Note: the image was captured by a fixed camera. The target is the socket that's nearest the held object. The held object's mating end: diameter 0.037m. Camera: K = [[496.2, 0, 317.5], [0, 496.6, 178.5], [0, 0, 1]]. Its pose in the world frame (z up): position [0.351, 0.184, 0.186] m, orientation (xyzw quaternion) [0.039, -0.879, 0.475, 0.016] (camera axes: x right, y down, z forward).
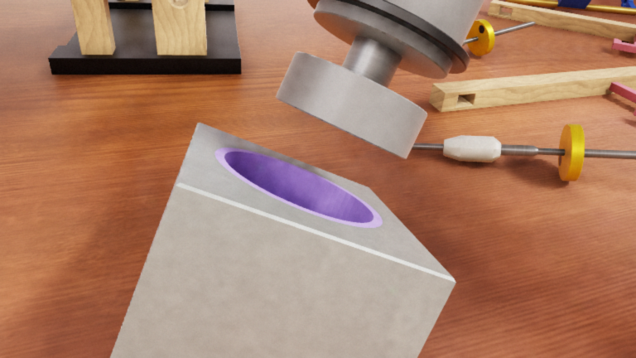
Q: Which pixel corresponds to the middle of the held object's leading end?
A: [340, 128]

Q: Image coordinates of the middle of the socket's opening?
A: [300, 184]

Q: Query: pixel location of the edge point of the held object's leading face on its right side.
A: [404, 159]

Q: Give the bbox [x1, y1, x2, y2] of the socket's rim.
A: [224, 151, 373, 222]

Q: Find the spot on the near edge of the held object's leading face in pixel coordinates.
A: [341, 130]

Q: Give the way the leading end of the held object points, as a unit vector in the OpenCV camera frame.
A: [-0.43, 0.90, 0.12]

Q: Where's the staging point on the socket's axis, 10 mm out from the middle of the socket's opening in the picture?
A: [315, 150]

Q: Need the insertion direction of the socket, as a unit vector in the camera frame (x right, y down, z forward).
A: [-0.39, 0.90, 0.19]

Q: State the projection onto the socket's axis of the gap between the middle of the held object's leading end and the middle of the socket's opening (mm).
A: 18.1 mm

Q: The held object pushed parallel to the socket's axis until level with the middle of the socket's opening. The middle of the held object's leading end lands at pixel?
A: [312, 191]

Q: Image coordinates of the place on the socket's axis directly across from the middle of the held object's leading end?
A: [327, 122]

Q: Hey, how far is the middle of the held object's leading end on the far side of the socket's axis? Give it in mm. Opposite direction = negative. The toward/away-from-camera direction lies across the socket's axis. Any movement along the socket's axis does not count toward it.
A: -1.7

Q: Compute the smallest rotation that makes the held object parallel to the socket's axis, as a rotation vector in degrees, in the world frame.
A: [-4, 2, 0]

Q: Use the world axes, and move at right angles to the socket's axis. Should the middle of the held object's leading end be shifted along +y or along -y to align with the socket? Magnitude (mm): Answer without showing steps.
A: -y, 2.2 mm

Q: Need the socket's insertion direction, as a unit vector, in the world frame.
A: [0.32, 0.36, -0.88]

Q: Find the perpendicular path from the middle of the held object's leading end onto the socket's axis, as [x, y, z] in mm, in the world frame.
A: [3.5, -2.2, 0.4]

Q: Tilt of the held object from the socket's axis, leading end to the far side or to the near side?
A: Near side

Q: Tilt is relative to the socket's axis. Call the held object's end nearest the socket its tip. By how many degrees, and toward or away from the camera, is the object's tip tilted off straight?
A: 4.1 degrees, toward the camera.

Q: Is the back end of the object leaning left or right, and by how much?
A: Right, 1.8°

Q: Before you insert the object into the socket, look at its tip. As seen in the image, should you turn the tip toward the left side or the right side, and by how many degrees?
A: The right side, 1.8 degrees
